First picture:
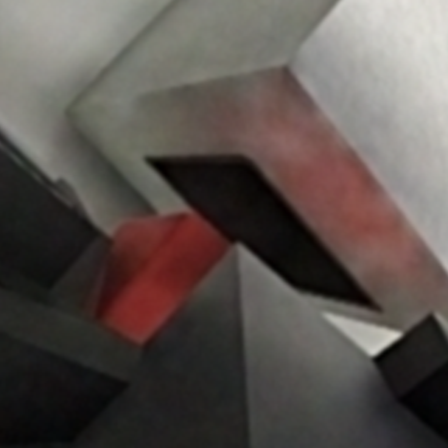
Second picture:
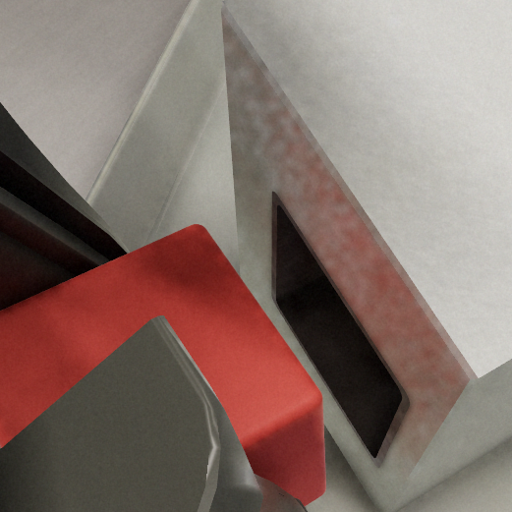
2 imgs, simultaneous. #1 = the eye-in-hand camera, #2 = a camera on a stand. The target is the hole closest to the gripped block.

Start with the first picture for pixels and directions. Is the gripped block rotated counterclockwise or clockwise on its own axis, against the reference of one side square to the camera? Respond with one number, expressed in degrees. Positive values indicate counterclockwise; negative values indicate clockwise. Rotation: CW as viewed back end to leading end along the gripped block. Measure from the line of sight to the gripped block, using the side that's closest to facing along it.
-19

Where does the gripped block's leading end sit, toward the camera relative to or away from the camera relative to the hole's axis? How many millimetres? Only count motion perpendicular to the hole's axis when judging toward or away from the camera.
3.7 mm toward

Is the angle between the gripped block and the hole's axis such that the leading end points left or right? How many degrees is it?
1° left

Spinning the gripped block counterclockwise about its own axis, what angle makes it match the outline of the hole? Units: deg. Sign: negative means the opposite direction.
-9

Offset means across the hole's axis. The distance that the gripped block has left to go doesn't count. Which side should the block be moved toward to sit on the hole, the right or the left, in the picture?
left

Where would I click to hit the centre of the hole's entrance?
[255, 230]

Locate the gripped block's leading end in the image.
[228, 278]

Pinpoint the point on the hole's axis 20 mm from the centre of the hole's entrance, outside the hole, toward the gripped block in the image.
[188, 313]

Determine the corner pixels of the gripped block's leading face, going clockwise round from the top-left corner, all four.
[125, 217], [193, 205], [350, 349], [253, 330]

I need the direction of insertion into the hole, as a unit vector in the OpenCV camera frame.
[0.62, -0.71, 0.33]

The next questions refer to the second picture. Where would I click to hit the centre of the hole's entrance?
[330, 342]

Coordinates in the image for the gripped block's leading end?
[269, 363]

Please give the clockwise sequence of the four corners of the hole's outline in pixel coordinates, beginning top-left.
[277, 200], [403, 395], [374, 460], [275, 302]

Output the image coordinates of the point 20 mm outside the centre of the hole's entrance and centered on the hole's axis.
[222, 399]

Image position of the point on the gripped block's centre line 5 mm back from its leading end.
[241, 378]

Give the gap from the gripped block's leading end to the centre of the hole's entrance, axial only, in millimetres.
11.3

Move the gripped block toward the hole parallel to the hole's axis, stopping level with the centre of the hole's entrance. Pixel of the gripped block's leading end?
[330, 331]

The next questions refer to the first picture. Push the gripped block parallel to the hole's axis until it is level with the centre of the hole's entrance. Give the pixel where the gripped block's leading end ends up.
[266, 231]

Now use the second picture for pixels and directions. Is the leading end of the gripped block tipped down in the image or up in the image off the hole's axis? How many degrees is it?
1° up

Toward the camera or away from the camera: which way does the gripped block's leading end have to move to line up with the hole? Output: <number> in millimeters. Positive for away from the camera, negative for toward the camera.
3.7
